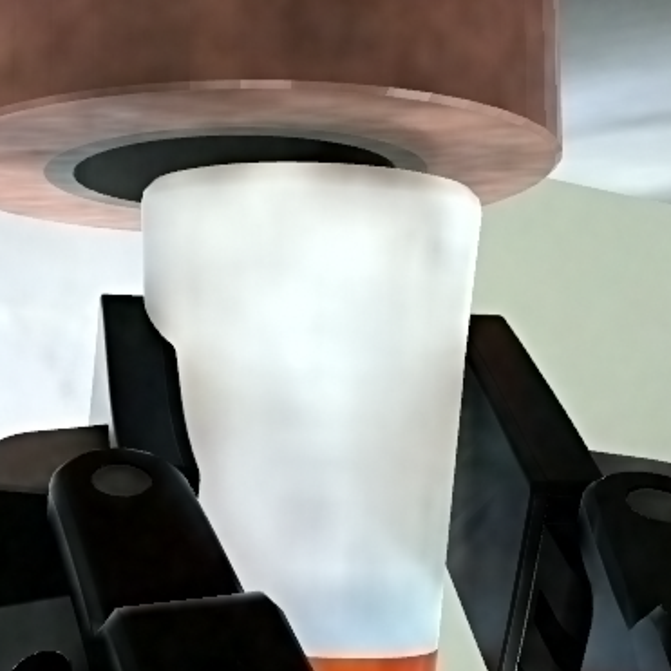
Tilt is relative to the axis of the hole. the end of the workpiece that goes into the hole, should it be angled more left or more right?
left

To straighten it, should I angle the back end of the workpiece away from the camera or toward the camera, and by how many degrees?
Toward the camera, 4 degrees

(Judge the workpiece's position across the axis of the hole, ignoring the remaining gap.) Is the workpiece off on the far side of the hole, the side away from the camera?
No

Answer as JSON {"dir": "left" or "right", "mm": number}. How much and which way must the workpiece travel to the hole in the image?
{"dir": "left", "mm": 8.1}
